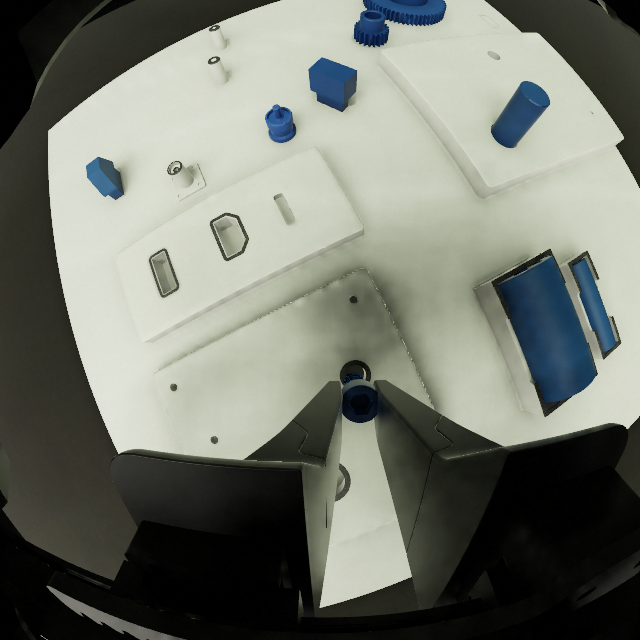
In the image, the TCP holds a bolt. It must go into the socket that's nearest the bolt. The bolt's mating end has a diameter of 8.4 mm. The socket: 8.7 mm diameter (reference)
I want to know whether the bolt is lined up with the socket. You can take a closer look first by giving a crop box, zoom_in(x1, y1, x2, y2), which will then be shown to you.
zoom_in(300, 320, 400, 420)
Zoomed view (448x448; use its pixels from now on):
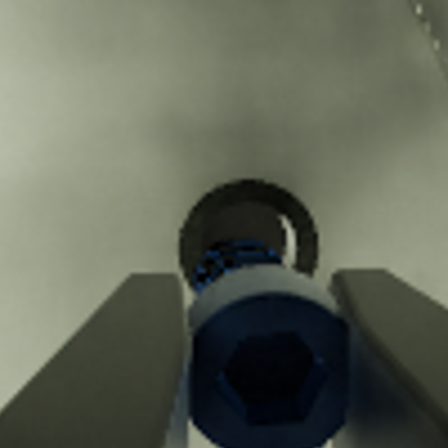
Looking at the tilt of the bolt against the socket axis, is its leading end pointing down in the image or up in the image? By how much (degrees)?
up, 7 degrees
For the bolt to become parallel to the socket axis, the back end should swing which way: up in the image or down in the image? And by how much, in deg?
up, 7 degrees
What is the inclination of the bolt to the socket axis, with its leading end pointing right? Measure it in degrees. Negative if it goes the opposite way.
-1
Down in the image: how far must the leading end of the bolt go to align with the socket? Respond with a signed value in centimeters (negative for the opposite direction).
-0.21
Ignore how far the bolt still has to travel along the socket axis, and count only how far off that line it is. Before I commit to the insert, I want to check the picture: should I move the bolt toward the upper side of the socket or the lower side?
Move it toward the upper side in the picture.
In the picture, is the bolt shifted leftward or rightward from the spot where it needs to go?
It's shifted leftward.
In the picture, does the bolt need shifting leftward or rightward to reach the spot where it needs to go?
It needs shifting rightward.
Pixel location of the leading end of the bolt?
[238, 279]
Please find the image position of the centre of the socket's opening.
[248, 249]
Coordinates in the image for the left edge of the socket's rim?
[200, 249]
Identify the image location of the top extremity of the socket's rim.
[248, 201]
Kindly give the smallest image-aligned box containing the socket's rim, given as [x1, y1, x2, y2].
[200, 202, 295, 296]
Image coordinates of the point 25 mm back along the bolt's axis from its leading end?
[264, 361]
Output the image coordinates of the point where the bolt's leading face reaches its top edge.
[239, 234]
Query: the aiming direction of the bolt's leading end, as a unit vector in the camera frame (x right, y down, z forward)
[0.03, -0.05, 1.00]
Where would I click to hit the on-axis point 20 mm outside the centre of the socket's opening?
[264, 275]
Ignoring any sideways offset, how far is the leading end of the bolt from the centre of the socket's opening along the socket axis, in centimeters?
Can't tell exactly from nearly end-on: about 0.00 to 0.80 cm. A look from the side would help.
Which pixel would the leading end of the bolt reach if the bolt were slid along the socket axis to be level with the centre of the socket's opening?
[235, 272]
